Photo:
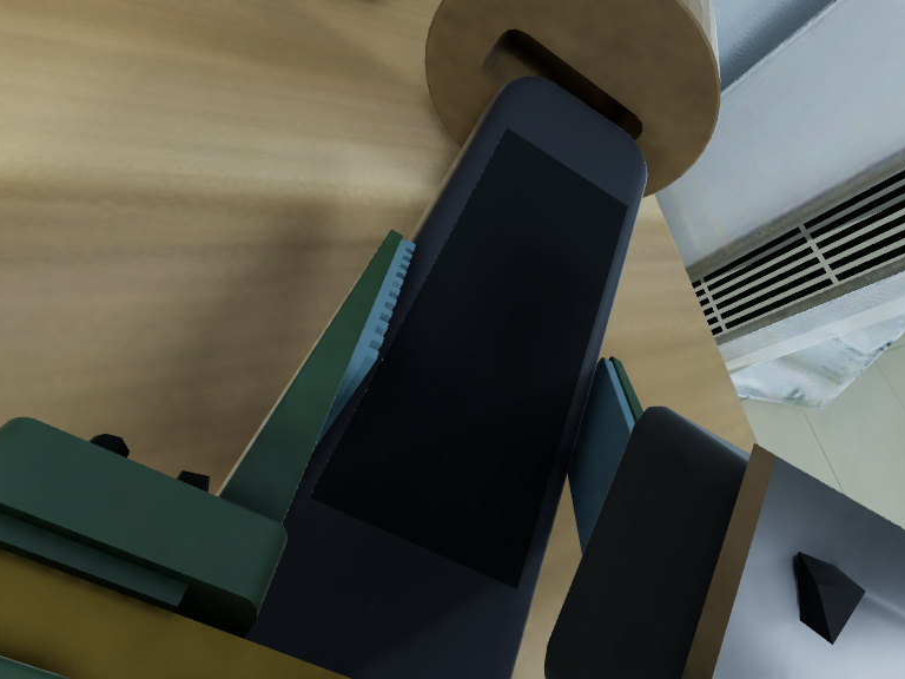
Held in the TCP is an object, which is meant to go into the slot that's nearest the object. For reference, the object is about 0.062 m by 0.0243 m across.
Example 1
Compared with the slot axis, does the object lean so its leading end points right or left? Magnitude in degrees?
Right, 2°
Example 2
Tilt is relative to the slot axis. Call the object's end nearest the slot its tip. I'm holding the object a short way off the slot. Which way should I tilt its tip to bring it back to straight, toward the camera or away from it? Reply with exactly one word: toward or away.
away
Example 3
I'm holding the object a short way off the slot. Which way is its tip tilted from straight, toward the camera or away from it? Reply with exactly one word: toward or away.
toward
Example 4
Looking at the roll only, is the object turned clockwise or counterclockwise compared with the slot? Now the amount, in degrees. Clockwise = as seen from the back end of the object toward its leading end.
0°
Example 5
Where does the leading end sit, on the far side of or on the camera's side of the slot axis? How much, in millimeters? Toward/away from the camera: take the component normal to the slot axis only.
Far side, 2 mm
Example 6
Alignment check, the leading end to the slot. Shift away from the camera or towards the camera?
Towards
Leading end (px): [578, 116]
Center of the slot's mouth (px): [561, 98]
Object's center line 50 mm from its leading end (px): [529, 231]
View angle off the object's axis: 52°
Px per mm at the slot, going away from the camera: 2.1
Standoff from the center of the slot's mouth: 4 mm
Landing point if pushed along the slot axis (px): [580, 109]
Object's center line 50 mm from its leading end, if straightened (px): [544, 210]
